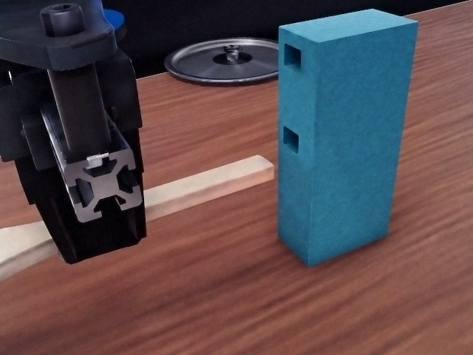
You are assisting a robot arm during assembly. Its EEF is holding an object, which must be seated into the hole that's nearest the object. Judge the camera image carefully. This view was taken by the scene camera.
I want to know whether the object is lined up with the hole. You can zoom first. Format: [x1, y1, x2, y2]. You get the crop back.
[180, 60, 350, 230]
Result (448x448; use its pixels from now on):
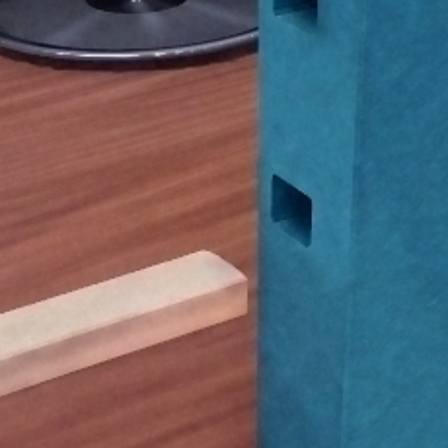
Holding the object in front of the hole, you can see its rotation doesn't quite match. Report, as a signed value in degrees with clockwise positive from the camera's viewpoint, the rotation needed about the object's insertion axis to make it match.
-6 degrees
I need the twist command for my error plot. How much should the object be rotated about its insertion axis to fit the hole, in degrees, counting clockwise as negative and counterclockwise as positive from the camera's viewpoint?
6°
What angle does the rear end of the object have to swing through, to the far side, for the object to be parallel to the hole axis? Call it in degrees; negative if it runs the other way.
0
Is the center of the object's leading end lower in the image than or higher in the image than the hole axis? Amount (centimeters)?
0.6 cm lower
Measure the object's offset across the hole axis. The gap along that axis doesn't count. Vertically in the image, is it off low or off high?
Low
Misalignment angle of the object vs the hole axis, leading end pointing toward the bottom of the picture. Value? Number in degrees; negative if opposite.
-1
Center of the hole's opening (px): [291, 210]
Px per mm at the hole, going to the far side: 4.1
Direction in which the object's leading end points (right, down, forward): [0.88, -0.28, 0.37]
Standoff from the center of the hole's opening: 1.0 cm
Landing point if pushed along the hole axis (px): [302, 258]
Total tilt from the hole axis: 1 degree
